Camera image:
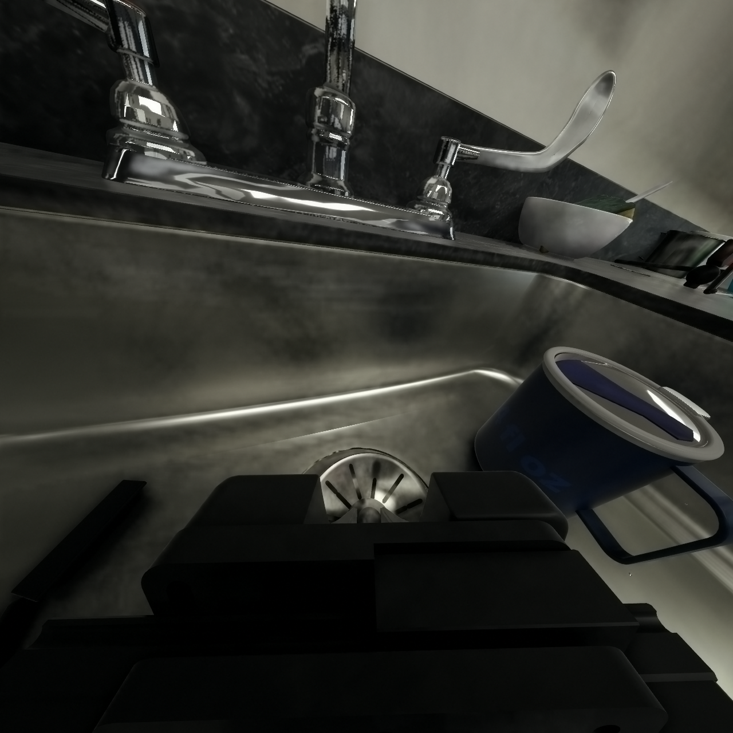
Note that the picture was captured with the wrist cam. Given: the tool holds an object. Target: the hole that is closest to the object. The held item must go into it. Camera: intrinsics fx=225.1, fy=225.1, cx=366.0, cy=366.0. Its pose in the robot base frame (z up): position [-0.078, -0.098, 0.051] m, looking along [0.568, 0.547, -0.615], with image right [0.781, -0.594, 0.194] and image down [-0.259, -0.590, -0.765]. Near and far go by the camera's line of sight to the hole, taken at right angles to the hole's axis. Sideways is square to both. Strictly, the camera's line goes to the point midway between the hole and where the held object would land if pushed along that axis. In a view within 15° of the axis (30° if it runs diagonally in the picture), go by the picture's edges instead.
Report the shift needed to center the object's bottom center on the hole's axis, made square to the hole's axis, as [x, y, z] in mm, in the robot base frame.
[0.6, -0.1, 0.0]

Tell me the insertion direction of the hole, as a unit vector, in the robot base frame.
[0.00, 0.00, -1.00]

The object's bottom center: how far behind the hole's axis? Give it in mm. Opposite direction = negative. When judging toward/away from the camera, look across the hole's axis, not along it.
-1

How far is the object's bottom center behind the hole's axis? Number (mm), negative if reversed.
-1

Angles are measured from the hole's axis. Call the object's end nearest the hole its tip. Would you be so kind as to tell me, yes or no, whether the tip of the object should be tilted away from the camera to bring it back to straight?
No

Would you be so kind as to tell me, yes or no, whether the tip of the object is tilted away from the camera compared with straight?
Yes
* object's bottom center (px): [367, 525]
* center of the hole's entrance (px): [366, 527]
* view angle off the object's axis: 3°
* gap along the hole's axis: 6 mm
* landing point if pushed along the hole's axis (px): [366, 528]
